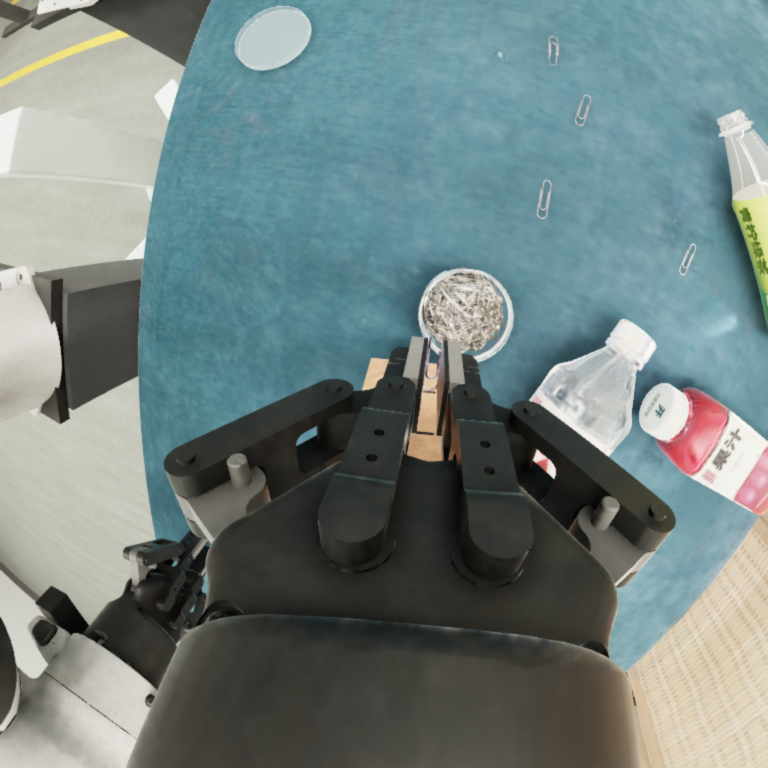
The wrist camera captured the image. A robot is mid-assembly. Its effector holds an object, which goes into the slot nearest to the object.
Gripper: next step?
It's lined up and straight, so guide it straight in.
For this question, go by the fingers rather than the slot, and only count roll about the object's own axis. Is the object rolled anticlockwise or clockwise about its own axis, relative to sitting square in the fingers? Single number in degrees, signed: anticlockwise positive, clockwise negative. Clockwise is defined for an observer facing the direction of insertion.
0.8
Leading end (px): (429, 390)
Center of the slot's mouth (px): (424, 433)
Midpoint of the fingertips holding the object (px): (432, 367)
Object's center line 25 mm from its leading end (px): (435, 341)
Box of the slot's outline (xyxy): [416, 431, 433, 435]
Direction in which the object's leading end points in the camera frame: [-0.04, 0.80, 0.60]
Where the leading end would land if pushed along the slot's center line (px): (424, 433)
